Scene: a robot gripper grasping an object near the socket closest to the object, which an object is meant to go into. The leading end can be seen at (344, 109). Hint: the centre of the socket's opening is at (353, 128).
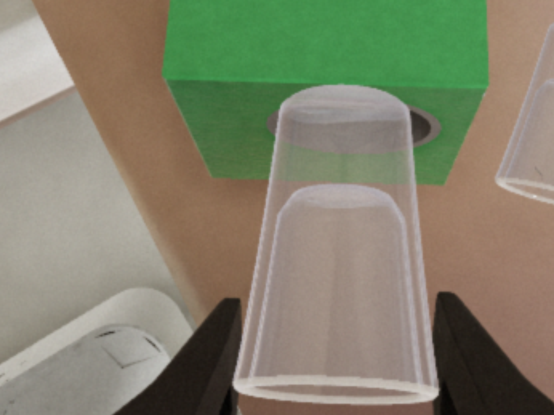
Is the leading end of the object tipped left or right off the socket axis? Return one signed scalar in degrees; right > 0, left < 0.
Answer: 0

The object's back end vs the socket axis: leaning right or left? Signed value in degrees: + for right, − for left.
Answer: 0

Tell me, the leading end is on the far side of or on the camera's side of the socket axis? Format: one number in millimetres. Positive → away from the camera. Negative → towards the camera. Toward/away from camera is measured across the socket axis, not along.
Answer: -16

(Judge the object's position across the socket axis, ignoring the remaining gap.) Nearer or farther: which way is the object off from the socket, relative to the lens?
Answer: Nearer

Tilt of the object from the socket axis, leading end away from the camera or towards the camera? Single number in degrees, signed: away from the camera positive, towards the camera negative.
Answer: +3

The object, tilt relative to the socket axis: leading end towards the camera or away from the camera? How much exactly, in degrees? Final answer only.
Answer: Away, 3 deg

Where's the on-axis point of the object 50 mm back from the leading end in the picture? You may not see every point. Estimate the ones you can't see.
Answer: (335, 389)

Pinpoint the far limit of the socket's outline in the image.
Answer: (352, 151)

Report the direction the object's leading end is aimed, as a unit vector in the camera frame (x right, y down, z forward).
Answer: [0.04, -0.91, 0.41]

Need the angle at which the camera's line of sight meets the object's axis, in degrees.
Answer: 67 deg

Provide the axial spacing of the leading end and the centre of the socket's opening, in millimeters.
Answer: 2 mm

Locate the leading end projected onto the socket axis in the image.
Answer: (353, 135)

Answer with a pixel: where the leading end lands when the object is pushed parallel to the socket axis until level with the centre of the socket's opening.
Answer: (345, 101)
